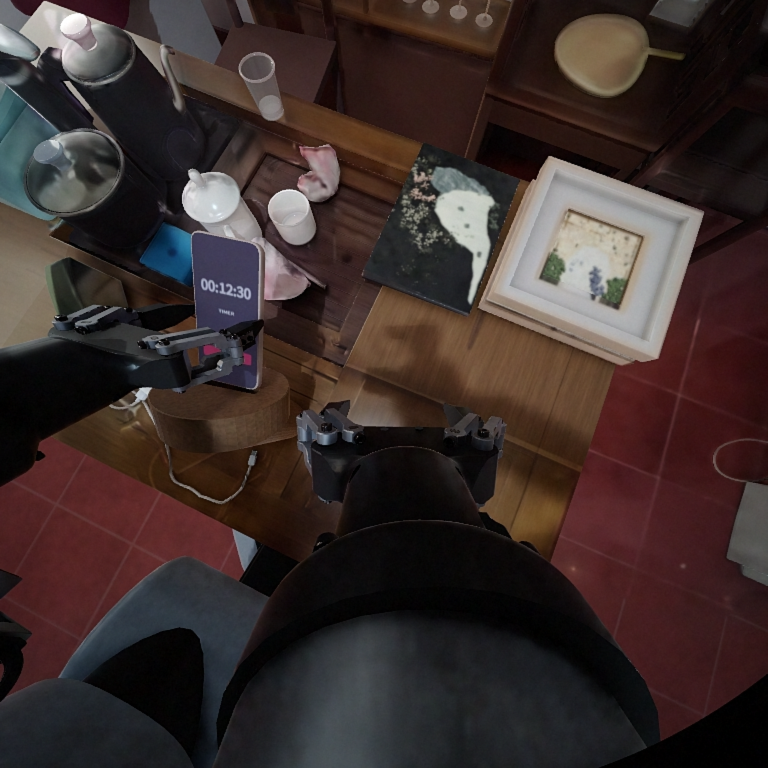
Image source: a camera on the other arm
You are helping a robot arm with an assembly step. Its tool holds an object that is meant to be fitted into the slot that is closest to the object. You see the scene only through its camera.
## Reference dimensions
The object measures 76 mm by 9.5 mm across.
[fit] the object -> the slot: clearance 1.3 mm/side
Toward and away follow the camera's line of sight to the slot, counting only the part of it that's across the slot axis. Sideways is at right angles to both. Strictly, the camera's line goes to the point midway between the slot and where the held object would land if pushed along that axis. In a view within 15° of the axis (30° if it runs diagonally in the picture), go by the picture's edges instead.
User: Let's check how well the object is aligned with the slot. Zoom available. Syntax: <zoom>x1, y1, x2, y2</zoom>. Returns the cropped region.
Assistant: <zoom>90, 170, 320, 400</zoom>
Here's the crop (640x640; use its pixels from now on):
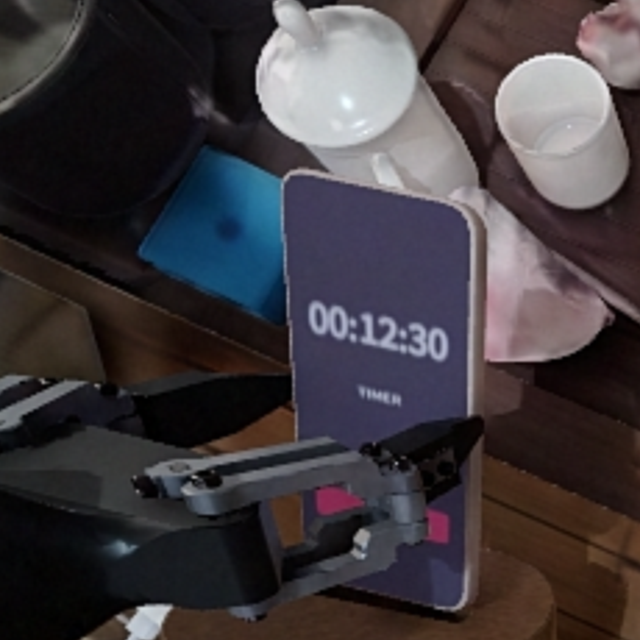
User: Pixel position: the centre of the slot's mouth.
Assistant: (382, 600)
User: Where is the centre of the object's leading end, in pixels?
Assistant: (392, 595)
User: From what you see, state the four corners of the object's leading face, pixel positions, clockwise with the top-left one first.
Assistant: (317, 581), (332, 576), (466, 608), (454, 614)
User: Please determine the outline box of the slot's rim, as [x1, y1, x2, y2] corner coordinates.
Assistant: [286, 577, 475, 624]
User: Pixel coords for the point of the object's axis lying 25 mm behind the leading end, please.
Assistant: (391, 541)
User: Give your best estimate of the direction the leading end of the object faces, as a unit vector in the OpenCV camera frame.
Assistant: [-0.20, 0.92, 0.34]
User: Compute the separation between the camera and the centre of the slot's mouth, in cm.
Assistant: 35.4 cm
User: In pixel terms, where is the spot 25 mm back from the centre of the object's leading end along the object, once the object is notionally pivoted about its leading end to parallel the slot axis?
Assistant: (386, 542)
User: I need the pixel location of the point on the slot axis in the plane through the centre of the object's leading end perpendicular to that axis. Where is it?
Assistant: (381, 592)
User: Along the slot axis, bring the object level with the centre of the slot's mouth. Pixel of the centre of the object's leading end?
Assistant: (393, 602)
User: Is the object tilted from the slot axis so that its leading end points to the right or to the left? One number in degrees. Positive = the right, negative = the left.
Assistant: -4
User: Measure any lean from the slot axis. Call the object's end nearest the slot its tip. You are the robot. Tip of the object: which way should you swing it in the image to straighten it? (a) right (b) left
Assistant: a
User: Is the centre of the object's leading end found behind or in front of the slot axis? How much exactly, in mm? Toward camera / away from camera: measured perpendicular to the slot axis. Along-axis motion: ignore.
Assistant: Hard to tell from this view: somewhere between 9.0 mm in front and 3.0 mm behind. A closer look or another angle would help.
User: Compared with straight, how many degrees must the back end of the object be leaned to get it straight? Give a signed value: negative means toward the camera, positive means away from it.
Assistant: -3°
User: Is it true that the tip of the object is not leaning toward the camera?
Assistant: No
